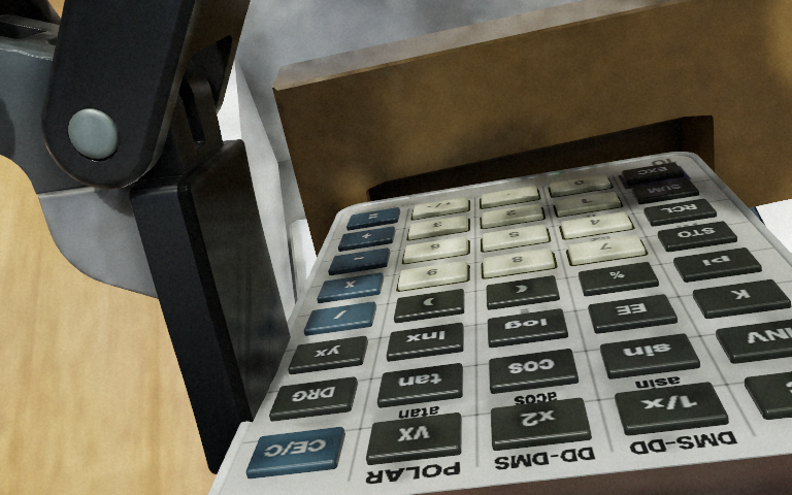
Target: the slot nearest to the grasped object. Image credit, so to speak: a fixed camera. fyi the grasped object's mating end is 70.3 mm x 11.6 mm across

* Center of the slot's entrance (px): (543, 183)
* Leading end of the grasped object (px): (513, 203)
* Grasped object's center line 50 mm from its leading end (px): (530, 314)
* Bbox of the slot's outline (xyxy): [364, 110, 716, 253]
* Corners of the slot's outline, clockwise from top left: (364, 186), (712, 110), (716, 180), (379, 253)
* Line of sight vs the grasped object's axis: 19°
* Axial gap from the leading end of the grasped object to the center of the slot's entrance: 9.5 mm
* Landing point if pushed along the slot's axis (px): (504, 188)

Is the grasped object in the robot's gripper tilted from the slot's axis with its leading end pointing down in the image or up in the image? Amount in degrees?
Up, 1°

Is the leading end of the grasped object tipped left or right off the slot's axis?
Right

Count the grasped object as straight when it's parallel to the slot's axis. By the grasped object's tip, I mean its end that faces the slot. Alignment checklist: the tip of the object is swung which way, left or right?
right

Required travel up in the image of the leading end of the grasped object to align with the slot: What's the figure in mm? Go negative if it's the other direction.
1.1

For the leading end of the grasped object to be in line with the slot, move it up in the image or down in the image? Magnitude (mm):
Up, 1.1 mm
